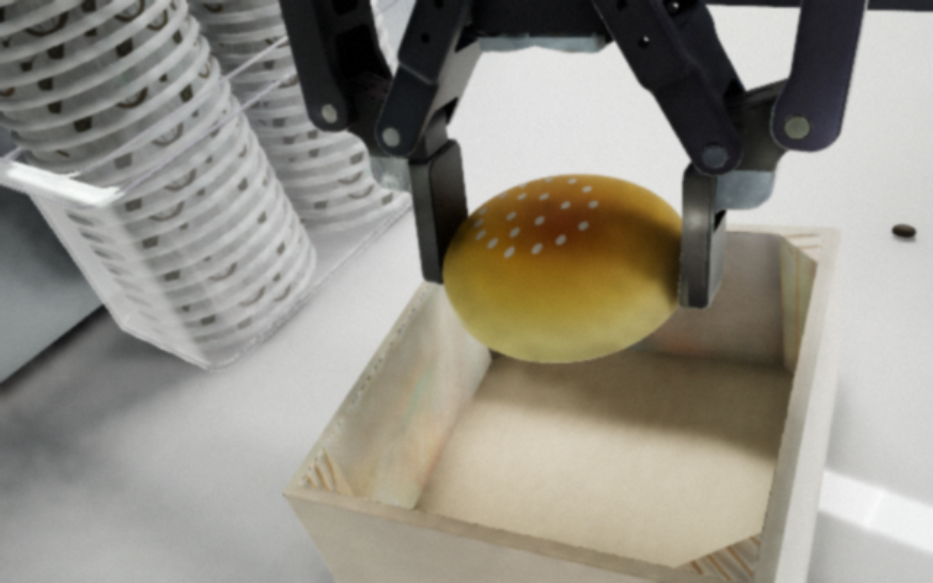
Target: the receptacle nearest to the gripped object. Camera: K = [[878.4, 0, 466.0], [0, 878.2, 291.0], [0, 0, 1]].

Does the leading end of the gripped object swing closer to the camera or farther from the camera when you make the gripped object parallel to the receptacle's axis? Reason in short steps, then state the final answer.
If it were straight, the gripped object would be seen about 52° from end-on
It's seen about 47° from end-on
Its back end leans 52 - 47 = 5° closer to the camera, so its leading end points farther from the camera
Answer: closer

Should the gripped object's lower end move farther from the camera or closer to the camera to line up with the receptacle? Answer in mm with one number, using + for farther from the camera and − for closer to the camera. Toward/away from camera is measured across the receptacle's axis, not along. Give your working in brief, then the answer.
Leading end at [567, 274], receptacle at [574, 354]
Gap along the axis ≈ 25.8 mm
Pushed straight in, it lands at [583, 340]
Its miss has a component of 11.8 px farther from the camera
Scale that way ≈ 2.3 px/mm
Offset = 11.8 / 2.3 = 5.1 mm
Answer: -5.1

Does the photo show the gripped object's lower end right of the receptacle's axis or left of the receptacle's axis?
right
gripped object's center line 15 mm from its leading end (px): [560, 234]
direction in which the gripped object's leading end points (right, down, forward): [0.20, 0.71, 0.67]
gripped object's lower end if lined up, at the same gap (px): [557, 288]
